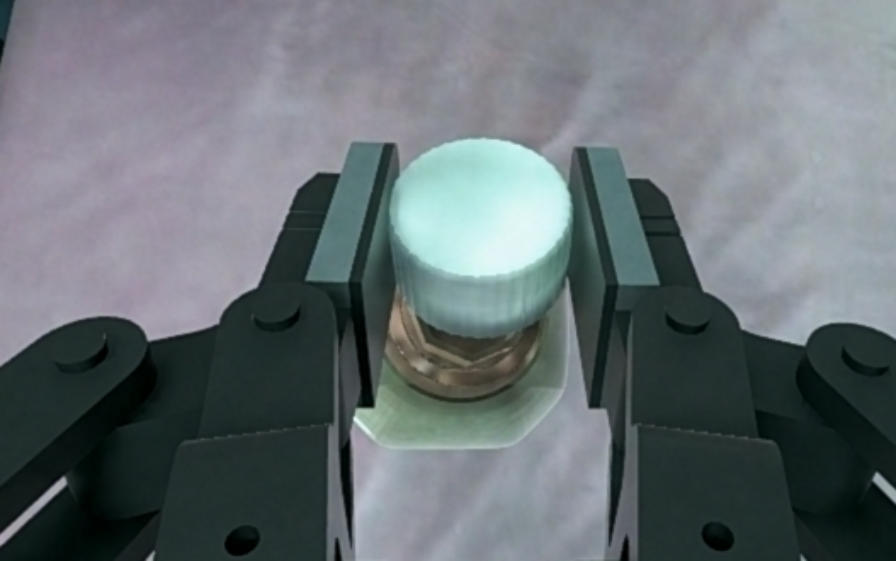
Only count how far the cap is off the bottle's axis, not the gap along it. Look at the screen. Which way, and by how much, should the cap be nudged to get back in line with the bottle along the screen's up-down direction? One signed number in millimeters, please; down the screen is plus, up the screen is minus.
+3.4 mm

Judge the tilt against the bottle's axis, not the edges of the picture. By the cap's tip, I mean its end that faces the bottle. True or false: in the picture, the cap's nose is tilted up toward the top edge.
False

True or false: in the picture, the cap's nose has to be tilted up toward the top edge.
True

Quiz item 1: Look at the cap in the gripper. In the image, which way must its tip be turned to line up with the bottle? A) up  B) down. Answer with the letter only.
A

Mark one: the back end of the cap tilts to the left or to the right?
left

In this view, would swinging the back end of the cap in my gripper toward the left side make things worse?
Yes
